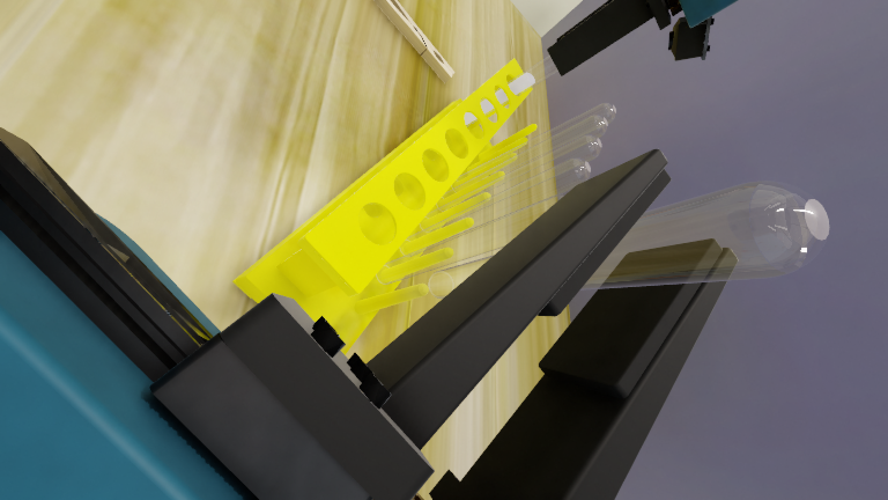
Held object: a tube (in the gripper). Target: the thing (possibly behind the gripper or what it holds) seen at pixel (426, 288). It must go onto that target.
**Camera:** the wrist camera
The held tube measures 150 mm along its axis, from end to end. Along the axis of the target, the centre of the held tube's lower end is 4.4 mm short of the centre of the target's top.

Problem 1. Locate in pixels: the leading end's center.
(441, 284)
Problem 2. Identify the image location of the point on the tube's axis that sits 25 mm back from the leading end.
(459, 281)
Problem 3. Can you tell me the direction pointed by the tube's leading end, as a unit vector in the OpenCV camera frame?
[-0.35, 0.15, 0.92]
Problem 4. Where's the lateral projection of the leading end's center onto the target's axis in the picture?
(431, 286)
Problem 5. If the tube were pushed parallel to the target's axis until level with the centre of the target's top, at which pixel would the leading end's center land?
(435, 286)
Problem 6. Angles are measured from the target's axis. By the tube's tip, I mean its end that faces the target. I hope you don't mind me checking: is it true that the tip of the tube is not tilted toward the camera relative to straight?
Yes
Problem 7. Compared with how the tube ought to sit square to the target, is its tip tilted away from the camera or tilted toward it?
Away from the camera
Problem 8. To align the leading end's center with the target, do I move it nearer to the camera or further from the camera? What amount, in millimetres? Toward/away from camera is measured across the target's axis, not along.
7 mm nearer
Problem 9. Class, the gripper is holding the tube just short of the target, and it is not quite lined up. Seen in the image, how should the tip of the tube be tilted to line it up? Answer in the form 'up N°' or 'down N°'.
down 2°
